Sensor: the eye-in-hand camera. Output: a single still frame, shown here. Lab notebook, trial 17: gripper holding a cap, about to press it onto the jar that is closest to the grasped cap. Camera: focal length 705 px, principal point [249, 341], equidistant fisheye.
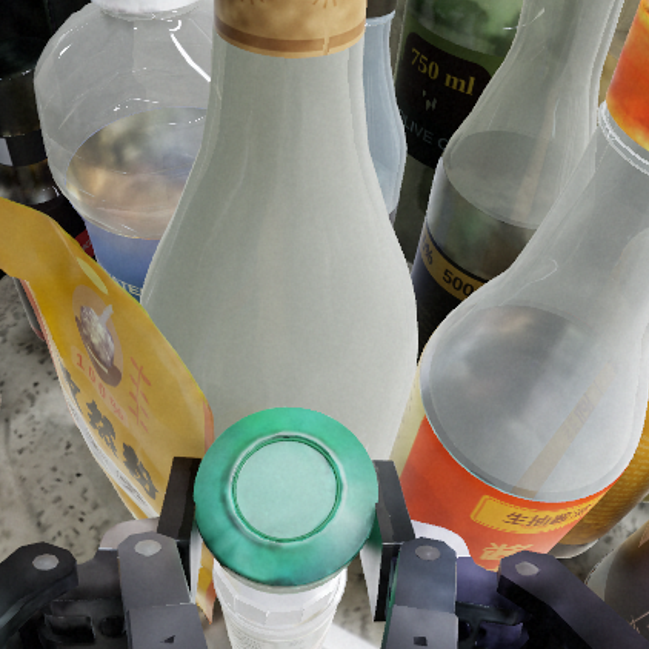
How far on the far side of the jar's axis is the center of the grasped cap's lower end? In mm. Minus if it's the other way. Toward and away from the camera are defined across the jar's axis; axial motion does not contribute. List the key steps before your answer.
Bottom at [285, 511], jar at [279, 548]
Gap along the axis ≈ 21.7 mm
Pushed straight on, it lands at [282, 542]
Its miss has a component of 6.3 px farther from the camera
Scale that way ≈ 3.49 px/mm
Offset = 6.3 / 3.49 = 1.8 mm
Final answer: +1.8

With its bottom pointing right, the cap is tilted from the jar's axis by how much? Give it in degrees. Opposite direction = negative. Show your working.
Bottom at [285, 511]
10 mm back along its center line: [288, 499]
If it were straight, that would be at [287, 494]
The difference has a component of 0.8 px right
At about 4.42 px/mm, that's 0.8 / 4.42 = 0.2 mm
Its top leans asin(0.2 / 10) = 1° that way, so its bottom points left
Final answer: -1

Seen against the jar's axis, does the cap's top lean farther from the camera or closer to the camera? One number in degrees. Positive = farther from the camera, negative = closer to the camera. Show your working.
Bottom at [285, 511]
10 mm back along its center line: [288, 499]
If it were straight, that would be at [287, 494]
The difference has a component of 4.9 px closer to the camera
At about 4.01 px/mm, that's 4.9 / 4.01 = 1.2 mm
Its top leans asin(1.2 / 10) = 7° that way, so its bottom points farther from the camera
Final answer: -7
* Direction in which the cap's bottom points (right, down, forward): [0.00, 0.49, 0.87]
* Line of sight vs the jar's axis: 20°
